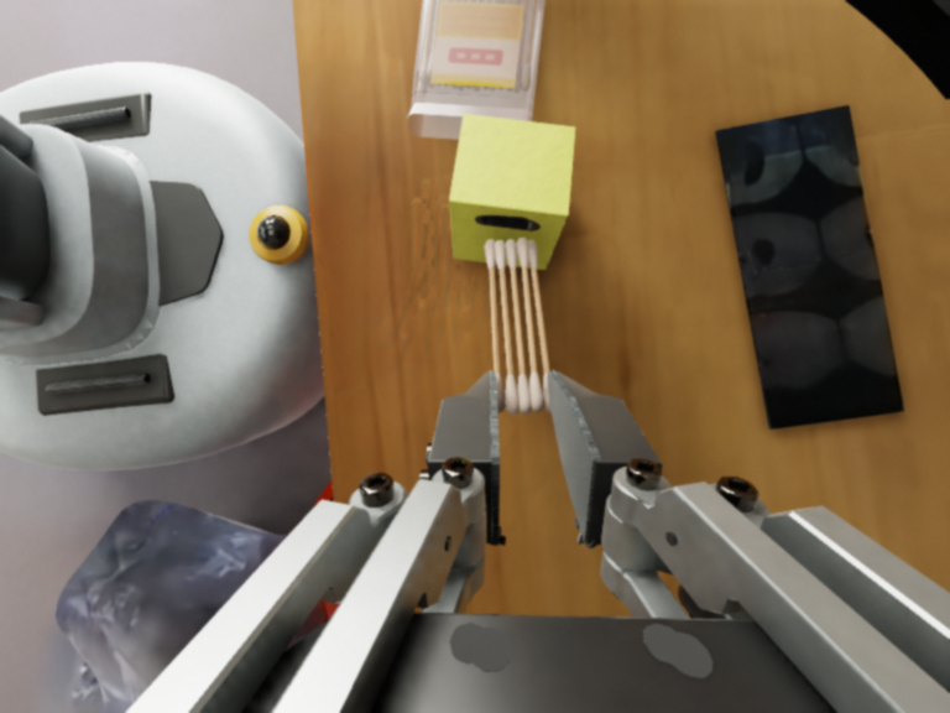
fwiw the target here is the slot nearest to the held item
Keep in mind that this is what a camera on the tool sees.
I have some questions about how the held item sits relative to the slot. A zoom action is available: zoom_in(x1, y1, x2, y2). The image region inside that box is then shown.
zoom_in(390, 150, 680, 440)
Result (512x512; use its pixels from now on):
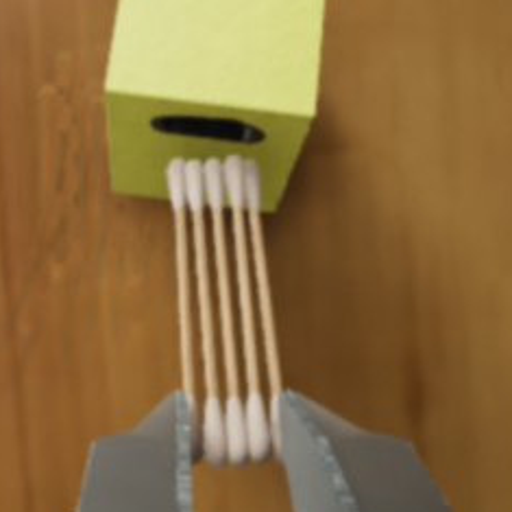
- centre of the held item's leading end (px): (212, 158)

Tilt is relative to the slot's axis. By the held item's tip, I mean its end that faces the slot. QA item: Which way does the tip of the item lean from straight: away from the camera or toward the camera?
The tip leans 8° away from the camera.
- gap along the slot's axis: 7 mm
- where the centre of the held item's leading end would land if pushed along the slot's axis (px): (215, 131)
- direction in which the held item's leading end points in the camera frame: [-0.03, -0.92, 0.39]
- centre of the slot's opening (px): (208, 127)

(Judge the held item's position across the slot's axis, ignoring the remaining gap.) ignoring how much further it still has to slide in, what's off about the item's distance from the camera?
it's too far

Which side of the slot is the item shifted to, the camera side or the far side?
The far side, 1 mm.

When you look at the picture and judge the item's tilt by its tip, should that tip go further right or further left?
The tip should go further right.

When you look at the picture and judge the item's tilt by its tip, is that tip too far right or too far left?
The tip is too far left.
